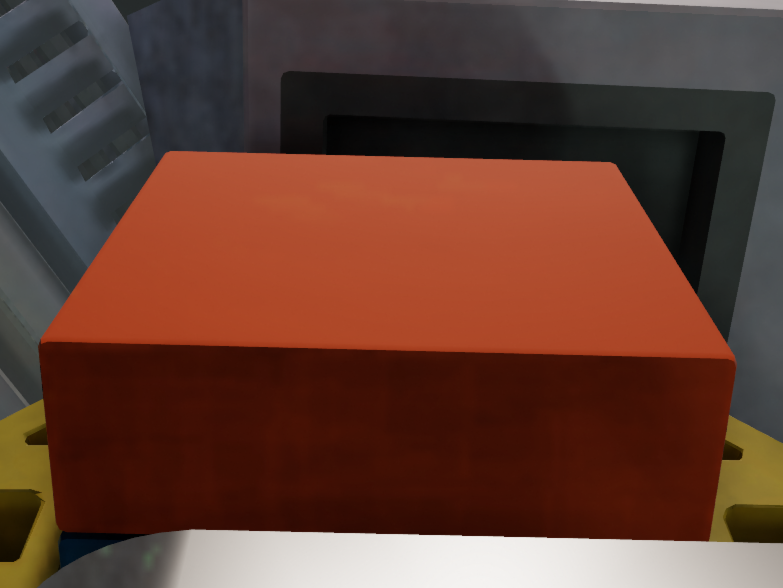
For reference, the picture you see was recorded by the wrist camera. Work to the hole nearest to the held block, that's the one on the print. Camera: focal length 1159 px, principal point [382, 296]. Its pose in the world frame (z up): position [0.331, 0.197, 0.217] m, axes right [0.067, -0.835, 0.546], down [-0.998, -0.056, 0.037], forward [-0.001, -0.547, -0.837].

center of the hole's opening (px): [507, 303]
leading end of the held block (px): [385, 358]
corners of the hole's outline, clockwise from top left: [323, 114], [726, 131], [665, 465], [316, 451]
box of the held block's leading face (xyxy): [164, 148, 617, 540]
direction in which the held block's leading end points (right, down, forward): [0.01, -0.39, 0.92]
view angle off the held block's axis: 26°
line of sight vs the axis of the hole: 27°
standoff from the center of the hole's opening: 23 mm
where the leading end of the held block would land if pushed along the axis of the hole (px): [386, 282]
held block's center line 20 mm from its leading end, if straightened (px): [384, 442]

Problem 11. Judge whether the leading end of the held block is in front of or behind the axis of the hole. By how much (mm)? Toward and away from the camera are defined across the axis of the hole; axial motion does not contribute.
5 mm in front

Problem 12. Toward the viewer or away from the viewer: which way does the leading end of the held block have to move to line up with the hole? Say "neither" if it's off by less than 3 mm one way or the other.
away

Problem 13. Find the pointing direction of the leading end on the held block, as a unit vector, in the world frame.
[0.39, -0.49, -0.78]

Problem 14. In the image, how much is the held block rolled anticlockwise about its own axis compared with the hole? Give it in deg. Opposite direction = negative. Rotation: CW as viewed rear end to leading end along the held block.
1

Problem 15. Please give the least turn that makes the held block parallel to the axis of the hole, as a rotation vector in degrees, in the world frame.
[0, -3, 2]

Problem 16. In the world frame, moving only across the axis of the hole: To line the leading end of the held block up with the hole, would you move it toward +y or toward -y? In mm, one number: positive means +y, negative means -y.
-16

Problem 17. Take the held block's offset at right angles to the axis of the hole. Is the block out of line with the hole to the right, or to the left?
left

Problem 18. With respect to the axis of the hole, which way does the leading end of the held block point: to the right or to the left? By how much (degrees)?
0°

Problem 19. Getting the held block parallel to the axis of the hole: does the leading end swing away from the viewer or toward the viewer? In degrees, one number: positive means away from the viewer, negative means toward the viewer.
-4

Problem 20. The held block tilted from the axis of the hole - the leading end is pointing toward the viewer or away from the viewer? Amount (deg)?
4° away
